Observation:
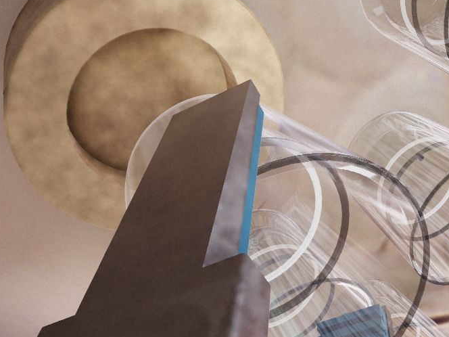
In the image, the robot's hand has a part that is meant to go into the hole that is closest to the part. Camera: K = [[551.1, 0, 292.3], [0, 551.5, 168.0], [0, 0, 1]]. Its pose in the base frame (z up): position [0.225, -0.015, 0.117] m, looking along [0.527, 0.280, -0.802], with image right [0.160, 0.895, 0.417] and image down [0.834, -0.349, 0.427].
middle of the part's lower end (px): (213, 175)
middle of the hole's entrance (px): (159, 114)
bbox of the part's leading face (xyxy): [126, 92, 291, 250]
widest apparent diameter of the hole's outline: 175 px
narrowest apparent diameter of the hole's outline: 161 px
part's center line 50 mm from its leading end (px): (279, 270)
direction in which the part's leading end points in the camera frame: [-0.39, -0.37, 0.85]
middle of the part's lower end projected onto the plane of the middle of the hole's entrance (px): (189, 140)
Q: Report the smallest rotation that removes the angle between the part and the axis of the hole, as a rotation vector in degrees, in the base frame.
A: [-1, 4, 0]
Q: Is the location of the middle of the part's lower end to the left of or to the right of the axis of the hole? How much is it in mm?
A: right, 8.4 mm
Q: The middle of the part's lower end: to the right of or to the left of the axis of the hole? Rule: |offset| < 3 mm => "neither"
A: right
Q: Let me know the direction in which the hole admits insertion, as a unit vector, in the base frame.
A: [0.00, 0.00, -1.00]
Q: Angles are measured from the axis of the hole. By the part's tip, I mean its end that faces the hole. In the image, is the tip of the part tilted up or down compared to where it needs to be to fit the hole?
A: down
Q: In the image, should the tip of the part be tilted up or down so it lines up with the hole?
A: up
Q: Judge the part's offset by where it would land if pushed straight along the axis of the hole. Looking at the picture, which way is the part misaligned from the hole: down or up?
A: Down
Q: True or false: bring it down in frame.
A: False
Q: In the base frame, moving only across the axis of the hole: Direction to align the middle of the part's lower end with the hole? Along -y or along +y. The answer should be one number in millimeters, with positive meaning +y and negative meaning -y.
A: -6.4
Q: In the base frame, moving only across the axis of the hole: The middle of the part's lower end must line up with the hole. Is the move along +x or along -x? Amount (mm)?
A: -x, 11.6 mm
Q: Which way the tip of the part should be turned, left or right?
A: It should be turned to the left.
